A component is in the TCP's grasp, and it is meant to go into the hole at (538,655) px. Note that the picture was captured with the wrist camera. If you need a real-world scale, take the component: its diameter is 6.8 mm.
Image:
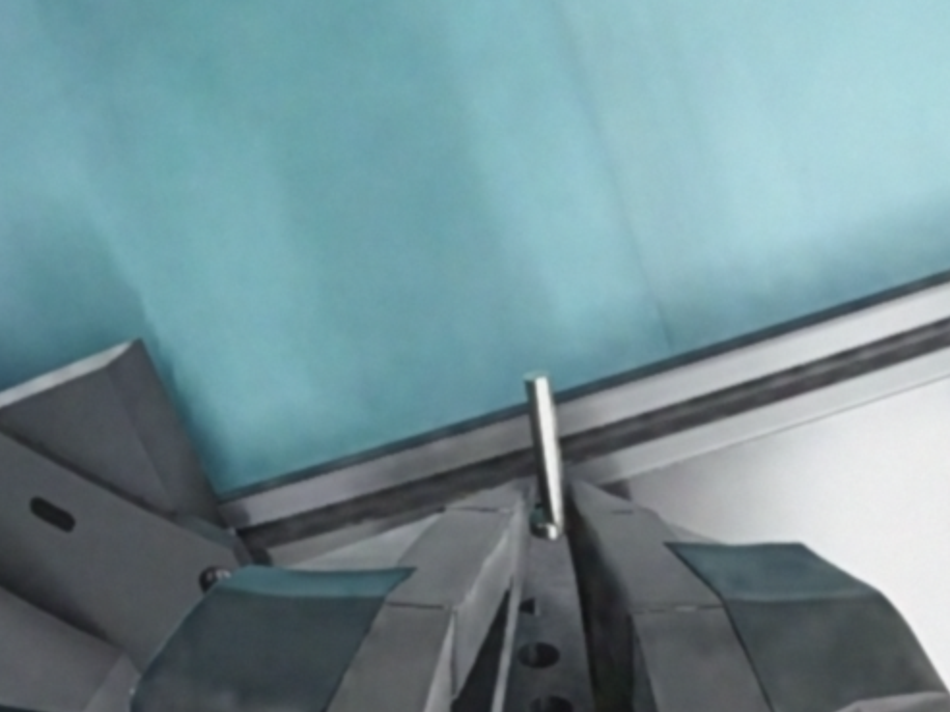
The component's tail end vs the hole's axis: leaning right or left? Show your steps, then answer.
Leading end at [550, 529]
20 mm back along its center line: [535, 422]
If it were straight, that would be at [553, 420]
The difference has a component of 17.8 px left
At about 6.31 px/mm, that's 17.8 / 6.31 = 2.8 mm
Its tail end leans asin(2.8 / 20) = 8° that way, so its leading end points right
=> left
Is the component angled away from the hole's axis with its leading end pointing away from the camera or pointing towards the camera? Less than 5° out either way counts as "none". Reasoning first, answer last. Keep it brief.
Leading end at [550, 529]
20 mm back along its center line: [535, 422]
If it were straight, that would be at [553, 420]
The difference has a component of 0.7 px towards the camera
At about 2.53 px/mm, that's 0.7 / 2.53 = 0.3 mm
Its tail end leans asin(0.3 / 20) = 1° that way, so its leading end points away from the camera
=> none
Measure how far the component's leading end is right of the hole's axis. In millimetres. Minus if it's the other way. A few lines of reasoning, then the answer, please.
Leading end at [550, 529], hole at [538, 655]
Gap along the axis ≈ 21.6 mm
Pushed straight in, it lands at [548, 633]
Its miss has a component of 9.2 px right
Scale that way ≈ 5.73 px/mm
Offset = 9.2 / 5.73 = 1.6 mm
=> 1.6
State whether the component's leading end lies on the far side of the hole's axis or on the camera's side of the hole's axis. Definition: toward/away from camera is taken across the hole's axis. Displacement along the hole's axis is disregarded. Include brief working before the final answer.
Leading end at [550, 529], hole at [538, 655]
Gap along the axis ≈ 21.6 mm
Pushed straight in, it lands at [548, 633]
Its miss has a component of 21.9 px away from the camera
Scale that way ≈ 3.37 px/mm
Offset = 21.9 / 3.37 = 6.5 mm
=> far side
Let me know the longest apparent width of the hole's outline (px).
43 px
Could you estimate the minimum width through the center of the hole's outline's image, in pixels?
26 px
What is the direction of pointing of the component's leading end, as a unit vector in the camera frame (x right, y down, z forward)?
[0.10, 0.94, 0.33]
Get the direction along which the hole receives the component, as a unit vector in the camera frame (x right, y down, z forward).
[-0.04, 0.95, 0.32]
